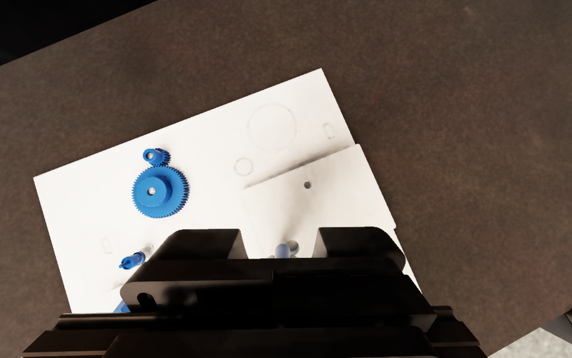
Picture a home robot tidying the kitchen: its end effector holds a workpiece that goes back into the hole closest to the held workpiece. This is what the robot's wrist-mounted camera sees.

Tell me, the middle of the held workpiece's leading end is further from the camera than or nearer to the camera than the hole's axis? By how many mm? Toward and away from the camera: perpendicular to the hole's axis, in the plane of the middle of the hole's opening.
0.5 mm nearer
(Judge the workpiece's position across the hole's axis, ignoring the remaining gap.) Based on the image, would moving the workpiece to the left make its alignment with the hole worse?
Yes
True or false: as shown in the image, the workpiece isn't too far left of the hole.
False
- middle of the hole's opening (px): (291, 247)
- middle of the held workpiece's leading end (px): (282, 251)
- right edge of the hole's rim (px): (299, 247)
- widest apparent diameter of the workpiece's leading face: 16 px
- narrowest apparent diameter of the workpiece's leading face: 15 px
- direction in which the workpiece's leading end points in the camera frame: [-0.02, 0.07, 1.00]
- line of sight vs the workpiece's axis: 19 degrees
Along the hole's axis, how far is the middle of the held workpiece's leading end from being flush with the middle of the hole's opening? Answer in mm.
Hard to tell from this far: roughly 0 to 18 mm. A closer look would help.
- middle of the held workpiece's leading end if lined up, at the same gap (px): (292, 251)
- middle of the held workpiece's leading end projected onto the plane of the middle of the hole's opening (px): (282, 247)
